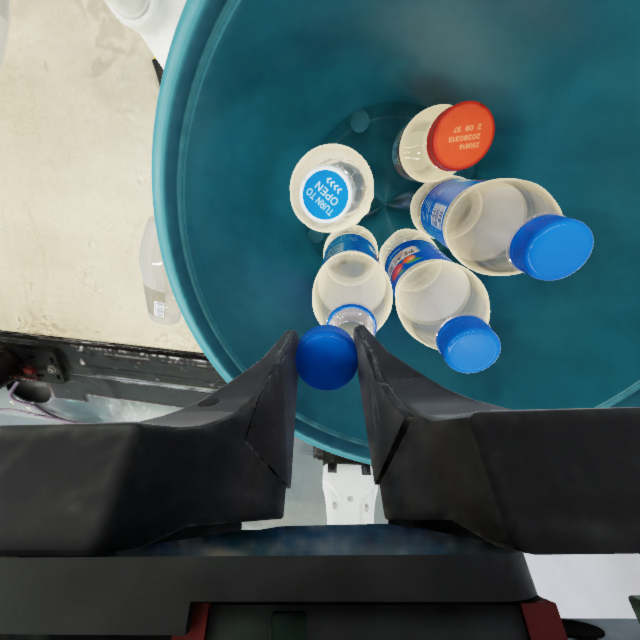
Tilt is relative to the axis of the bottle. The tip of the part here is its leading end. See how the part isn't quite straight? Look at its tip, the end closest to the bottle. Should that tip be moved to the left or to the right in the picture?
Right
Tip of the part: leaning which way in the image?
Left
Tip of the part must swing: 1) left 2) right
2
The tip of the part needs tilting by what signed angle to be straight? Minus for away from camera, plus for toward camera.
+14°
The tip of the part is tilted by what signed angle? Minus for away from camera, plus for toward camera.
-14°
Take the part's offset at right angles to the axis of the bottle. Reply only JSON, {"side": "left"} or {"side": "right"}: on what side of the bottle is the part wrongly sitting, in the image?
{"side": "left"}
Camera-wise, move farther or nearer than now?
Farther
